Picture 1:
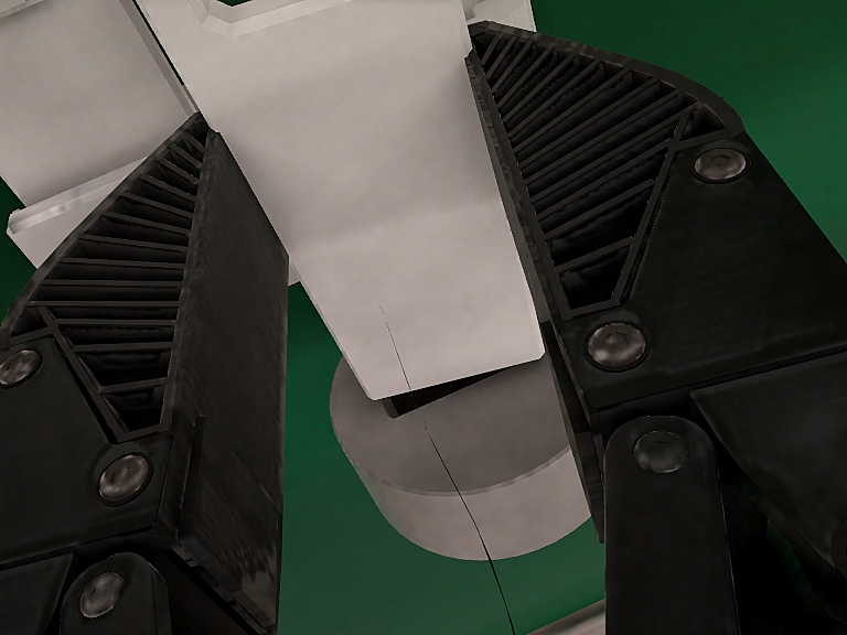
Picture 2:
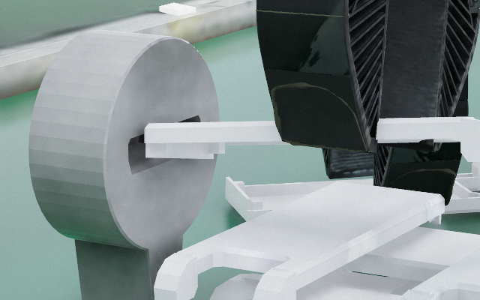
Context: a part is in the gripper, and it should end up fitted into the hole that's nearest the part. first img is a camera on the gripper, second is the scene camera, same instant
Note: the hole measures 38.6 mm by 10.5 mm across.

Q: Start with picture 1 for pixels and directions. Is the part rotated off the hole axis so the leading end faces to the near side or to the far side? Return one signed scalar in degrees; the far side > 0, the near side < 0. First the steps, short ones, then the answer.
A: If it were straight, the part would be seen about 43° from end-on
It's seen about 36° from end-on
Its rear end leans 43 - 36 = 7° to the near side, so its leading end points to the far side
Answer: 7
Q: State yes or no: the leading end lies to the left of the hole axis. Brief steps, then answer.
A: Leading end at (453, 364), hole at (466, 366)
Gap along the axis ≈ 2.9 mm
Pushed straight in, it lands at (457, 372)
Its miss has a component of 10.5 px left
Scale that way ≈ 4.74 px/mm
Offset = 10.5 / 4.74 = 2.2 mm
Answer: Yes
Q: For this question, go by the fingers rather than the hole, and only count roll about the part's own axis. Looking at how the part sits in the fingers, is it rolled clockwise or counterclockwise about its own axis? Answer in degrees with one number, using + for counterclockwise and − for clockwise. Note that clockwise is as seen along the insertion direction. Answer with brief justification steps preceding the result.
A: Across its leading end, its midline runs from (367, 385) to (542, 341)
Square in the fingers, that would run from (368, 387) to (541, 340)
So it's rolled about 1° clockwise
Answer: -1
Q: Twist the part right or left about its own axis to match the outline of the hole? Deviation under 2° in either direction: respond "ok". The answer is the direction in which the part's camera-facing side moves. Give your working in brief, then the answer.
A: Across its leading end, its midline runs from (367, 385) to (542, 341)
Matched to the hole, that would run from (371, 400) to (536, 327)
So it's rolled about 12° left
Answer: Right
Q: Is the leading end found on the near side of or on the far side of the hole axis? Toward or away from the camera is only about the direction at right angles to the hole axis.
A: Near side
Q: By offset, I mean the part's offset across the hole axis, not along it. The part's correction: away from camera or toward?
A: Away from the camera.
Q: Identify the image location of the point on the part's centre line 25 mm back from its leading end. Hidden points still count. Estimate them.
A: (423, 289)
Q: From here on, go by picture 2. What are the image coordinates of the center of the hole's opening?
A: (165, 144)
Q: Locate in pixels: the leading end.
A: (178, 141)
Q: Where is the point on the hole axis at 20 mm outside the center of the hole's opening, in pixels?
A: (225, 152)
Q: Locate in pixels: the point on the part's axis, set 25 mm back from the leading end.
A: (253, 140)
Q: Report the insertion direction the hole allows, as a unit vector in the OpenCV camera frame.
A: [-0.86, -0.11, 0.49]
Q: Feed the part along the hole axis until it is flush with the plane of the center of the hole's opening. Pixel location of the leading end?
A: (169, 140)
